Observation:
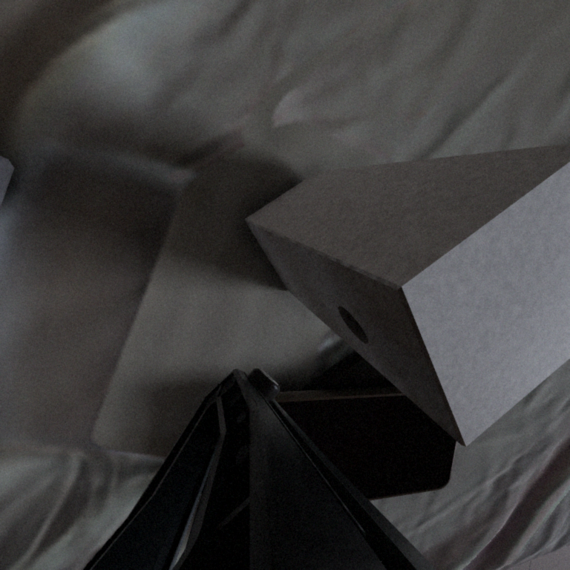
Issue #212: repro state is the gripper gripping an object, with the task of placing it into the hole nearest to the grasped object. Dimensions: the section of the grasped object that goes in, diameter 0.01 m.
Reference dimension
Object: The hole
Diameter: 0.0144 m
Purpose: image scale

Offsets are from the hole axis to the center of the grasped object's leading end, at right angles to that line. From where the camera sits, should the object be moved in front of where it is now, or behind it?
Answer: behind

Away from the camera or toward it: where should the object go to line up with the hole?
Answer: Away from it

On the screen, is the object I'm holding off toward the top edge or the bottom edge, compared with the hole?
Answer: top

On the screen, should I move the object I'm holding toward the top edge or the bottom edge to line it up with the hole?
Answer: bottom

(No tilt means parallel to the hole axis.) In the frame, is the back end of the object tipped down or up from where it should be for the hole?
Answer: down

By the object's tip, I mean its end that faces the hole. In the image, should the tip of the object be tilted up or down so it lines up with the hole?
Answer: down

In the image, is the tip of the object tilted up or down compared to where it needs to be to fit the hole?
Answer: up
